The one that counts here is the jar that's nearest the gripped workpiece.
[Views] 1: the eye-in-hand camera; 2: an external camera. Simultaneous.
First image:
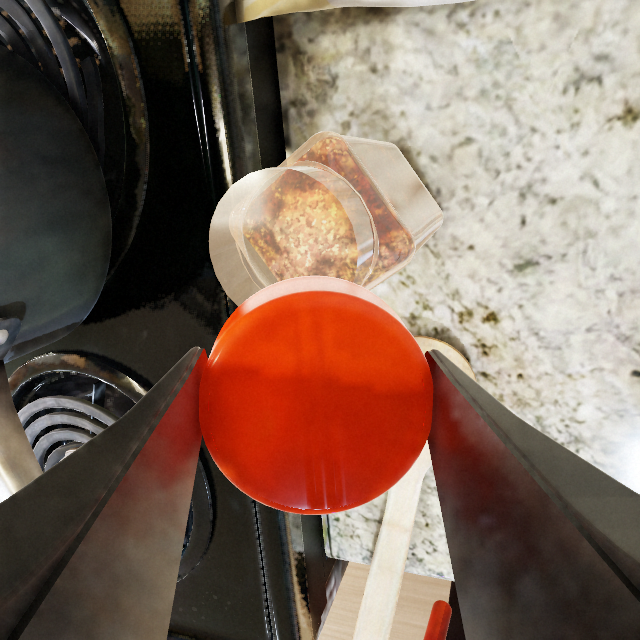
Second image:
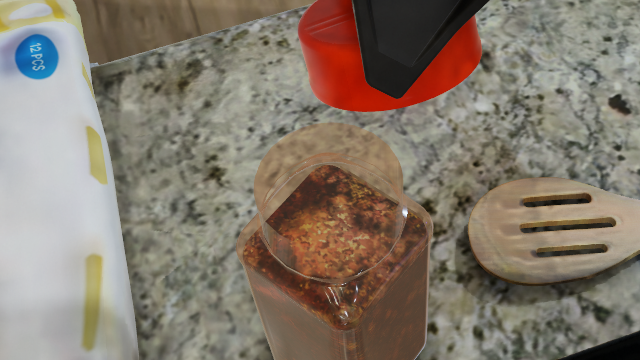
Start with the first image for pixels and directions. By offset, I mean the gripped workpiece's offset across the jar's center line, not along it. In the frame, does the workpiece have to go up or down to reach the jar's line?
It has to go up in the frame.
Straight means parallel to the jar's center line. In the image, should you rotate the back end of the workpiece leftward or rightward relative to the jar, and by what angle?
Leftward, 23°
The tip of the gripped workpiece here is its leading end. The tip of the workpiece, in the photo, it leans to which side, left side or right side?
left
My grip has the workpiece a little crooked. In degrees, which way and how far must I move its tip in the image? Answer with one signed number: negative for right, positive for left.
-23°
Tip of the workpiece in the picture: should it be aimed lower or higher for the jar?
higher
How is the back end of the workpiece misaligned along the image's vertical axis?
Tilted up
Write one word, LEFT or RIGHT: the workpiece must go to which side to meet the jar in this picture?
LEFT
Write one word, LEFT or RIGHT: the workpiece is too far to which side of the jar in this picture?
RIGHT
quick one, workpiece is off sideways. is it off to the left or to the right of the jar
to the right
